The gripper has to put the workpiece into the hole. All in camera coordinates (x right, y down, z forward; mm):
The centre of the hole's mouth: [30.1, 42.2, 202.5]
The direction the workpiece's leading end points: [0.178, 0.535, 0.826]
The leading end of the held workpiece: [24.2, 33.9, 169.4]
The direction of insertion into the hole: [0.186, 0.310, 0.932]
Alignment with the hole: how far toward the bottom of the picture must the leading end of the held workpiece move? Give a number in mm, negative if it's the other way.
-2.6
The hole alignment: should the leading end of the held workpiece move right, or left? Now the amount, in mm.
0.5 mm left
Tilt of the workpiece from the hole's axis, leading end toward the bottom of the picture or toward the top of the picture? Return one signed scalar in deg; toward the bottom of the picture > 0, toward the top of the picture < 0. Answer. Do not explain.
14
